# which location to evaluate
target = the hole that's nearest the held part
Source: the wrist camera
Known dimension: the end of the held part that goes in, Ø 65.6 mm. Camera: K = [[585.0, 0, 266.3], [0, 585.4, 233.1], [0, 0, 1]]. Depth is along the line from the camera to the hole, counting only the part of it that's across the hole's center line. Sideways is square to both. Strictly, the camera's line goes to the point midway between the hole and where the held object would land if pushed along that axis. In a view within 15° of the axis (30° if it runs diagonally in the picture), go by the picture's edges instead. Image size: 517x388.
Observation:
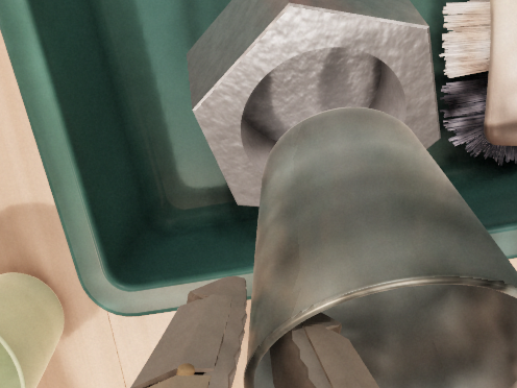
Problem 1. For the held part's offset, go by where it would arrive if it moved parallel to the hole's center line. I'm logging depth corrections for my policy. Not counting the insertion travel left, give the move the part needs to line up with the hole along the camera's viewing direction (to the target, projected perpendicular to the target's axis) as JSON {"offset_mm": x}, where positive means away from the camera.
{"offset_mm": 3}

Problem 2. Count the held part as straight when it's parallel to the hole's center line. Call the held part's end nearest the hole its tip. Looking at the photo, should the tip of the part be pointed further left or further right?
It should be pointed further left.
